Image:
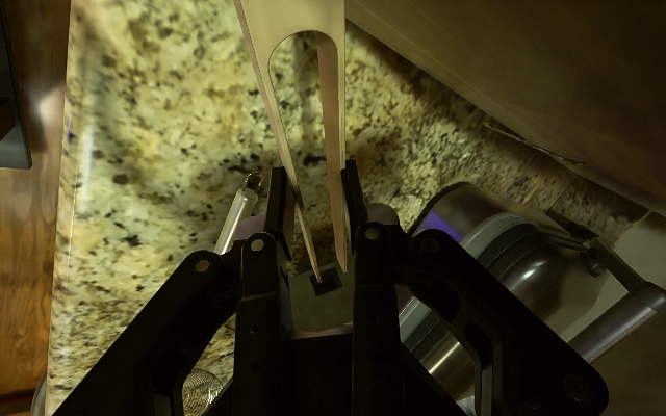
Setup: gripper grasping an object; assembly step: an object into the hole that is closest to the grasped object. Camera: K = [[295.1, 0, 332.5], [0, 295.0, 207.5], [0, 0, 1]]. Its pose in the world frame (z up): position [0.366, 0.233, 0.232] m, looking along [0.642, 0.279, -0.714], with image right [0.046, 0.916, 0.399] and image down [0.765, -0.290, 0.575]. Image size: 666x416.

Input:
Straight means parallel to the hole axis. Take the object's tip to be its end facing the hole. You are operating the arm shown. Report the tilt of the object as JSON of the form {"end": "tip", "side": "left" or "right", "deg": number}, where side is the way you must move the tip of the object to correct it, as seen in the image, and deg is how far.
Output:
{"end": "tip", "side": "left", "deg": 5}
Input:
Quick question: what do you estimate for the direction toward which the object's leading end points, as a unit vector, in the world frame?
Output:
[0.95, 0.13, -0.30]
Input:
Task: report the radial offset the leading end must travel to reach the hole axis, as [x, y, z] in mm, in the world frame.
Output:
[-0.4, -1.6, -1.2]
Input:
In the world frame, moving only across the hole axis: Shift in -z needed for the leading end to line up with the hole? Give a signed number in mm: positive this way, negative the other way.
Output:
1.2
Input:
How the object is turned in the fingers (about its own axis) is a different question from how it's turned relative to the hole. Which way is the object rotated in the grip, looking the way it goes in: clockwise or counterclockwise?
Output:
counterclockwise
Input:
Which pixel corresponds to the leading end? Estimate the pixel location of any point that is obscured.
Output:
(329,269)
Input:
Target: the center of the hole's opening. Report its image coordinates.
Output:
(326,281)
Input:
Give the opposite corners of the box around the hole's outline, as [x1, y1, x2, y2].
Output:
[309, 266, 343, 296]
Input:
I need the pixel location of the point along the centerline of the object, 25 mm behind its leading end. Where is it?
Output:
(327,258)
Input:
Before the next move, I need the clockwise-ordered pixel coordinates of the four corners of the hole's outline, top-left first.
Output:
(309,276), (335,266), (343,286), (316,296)
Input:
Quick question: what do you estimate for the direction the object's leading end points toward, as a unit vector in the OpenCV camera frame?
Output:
[0.04, 0.52, 0.85]
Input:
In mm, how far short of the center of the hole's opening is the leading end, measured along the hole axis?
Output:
Unclear from this far: roughly 12 to 42 mm. A closer look would help.
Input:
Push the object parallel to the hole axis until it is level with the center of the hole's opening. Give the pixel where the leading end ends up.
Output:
(328,281)
